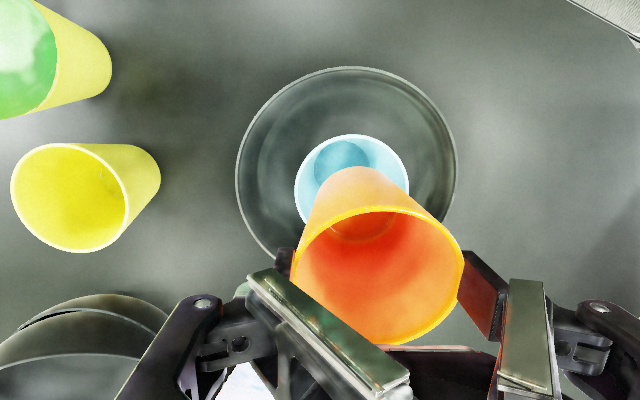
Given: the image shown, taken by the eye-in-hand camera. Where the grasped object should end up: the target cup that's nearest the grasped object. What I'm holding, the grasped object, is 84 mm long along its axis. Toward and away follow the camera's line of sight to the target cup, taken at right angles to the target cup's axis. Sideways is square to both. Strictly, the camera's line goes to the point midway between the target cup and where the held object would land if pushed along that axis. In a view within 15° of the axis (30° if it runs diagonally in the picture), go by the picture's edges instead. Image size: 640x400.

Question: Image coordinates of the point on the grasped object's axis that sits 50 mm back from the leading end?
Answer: (366, 244)
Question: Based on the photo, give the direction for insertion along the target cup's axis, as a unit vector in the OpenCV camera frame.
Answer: [-0.03, -0.28, 0.96]
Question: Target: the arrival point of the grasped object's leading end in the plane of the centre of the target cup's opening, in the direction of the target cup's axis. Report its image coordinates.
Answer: (355, 201)
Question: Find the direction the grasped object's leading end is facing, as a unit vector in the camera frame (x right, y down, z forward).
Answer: [-0.01, -0.42, 0.91]
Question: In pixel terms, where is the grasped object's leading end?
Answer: (356, 204)
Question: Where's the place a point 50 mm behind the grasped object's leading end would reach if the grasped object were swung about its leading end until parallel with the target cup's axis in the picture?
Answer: (368, 232)
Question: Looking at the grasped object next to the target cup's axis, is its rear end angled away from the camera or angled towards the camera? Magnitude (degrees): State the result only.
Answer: away, 7 degrees
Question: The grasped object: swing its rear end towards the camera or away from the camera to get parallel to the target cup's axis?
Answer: towards
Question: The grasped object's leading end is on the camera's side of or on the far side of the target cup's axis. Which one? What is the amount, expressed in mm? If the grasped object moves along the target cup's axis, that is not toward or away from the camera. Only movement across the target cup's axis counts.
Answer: far side, 6.3 mm
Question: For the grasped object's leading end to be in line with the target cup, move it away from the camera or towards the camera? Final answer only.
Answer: towards
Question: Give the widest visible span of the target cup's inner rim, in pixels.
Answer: 108 px
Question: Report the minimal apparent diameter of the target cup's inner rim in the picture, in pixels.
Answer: 103 px
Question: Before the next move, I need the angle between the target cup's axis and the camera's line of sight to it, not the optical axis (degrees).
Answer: 17 degrees
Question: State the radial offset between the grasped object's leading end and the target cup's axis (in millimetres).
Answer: 6.3 mm
